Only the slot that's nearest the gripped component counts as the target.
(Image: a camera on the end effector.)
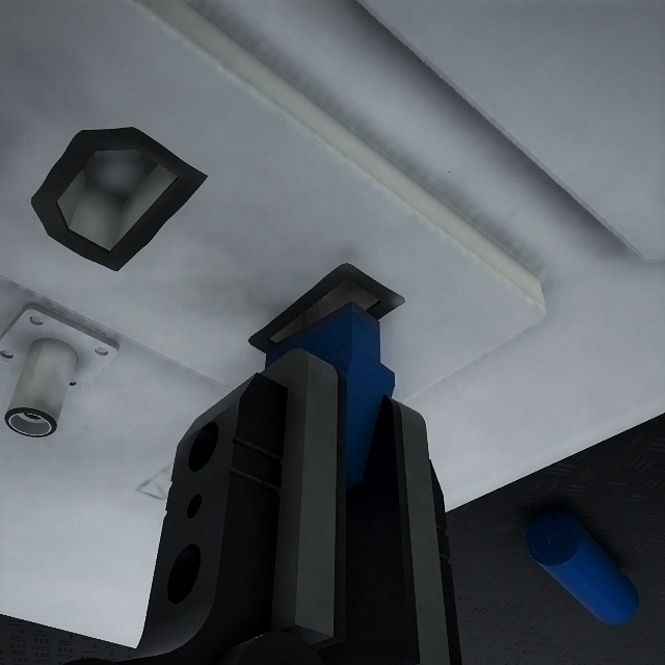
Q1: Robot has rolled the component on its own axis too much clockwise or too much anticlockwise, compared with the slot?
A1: clockwise
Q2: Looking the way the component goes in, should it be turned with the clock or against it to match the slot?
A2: Against it
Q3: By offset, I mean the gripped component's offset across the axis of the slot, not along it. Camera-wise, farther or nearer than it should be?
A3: Farther
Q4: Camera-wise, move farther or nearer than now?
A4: Nearer
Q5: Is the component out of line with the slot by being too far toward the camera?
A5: No
